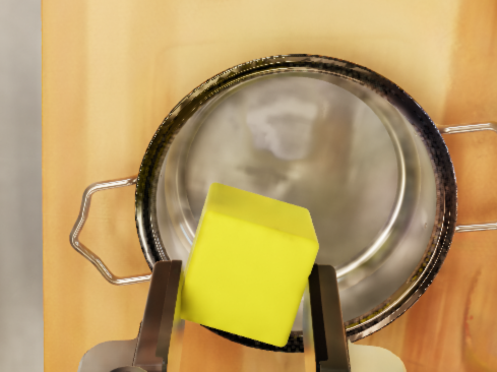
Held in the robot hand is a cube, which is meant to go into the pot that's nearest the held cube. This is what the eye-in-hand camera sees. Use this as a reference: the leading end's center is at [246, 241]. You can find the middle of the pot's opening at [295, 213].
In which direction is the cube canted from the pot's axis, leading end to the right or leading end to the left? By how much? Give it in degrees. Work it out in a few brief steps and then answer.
Leading end at [246, 241]
20 mm back along its center line: [246, 267]
If it were straight, that would be at [246, 275]
The difference has a component of 1.0 px to the right
At about 3.87 px/mm, that's 1.0 / 3.87 = 0.3 mm
Its rear end leans asin(0.3 / 20) = 1° that way, so its leading end points to the left
So: Left, 1°
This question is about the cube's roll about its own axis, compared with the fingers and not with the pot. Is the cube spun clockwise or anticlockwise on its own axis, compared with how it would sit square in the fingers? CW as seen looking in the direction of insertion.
Clockwise
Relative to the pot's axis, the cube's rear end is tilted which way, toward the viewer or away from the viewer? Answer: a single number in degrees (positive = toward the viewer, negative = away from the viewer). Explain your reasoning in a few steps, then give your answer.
If it were straight, the cube would be seen about 26° from end-on
It's seen about 20° from end-on
Its rear end leans 26 - 20 = 6° toward the viewer, so its leading end points away from the viewer
So: 6
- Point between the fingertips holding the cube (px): [242, 294]
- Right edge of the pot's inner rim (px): [452, 202]
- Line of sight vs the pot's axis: 24°
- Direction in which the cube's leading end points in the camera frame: [0.02, -0.18, 0.98]
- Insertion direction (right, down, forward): [0.02, -0.28, 0.96]
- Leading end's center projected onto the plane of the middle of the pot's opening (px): [246, 214]
